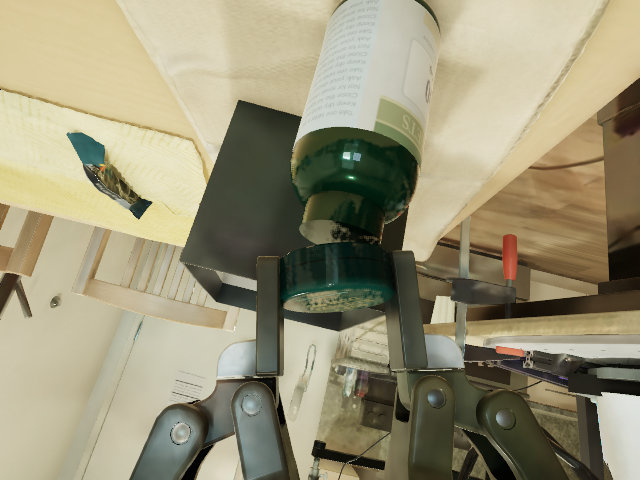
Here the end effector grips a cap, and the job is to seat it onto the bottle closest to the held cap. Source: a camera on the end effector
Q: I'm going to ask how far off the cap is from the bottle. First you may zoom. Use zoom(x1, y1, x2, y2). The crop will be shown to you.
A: zoom(250, 170, 420, 340)
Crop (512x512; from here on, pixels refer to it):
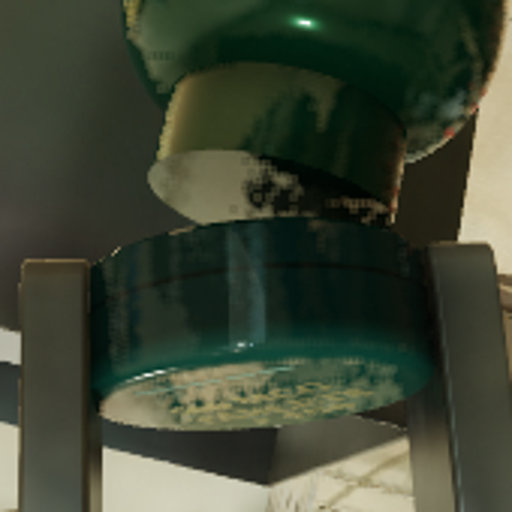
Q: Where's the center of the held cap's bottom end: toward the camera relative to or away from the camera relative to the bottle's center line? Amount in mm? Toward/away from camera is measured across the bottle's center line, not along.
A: toward, 4.1 mm
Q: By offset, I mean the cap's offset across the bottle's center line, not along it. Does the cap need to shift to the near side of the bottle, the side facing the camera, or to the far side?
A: far
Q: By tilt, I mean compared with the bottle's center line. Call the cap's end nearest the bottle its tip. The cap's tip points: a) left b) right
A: a
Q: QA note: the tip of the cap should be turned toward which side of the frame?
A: Right
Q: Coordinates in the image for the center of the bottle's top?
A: [268, 204]
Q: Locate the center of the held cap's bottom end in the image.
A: [250, 277]
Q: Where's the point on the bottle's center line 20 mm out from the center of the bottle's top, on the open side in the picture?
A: [234, 361]
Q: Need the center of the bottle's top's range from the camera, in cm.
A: 13.7 cm
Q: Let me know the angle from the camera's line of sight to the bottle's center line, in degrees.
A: 70 degrees
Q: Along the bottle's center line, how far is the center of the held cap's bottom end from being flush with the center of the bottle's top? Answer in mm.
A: 10.8 mm
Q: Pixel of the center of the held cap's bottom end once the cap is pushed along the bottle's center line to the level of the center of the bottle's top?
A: [269, 192]
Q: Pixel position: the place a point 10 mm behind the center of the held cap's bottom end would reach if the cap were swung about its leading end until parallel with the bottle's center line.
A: [232, 360]
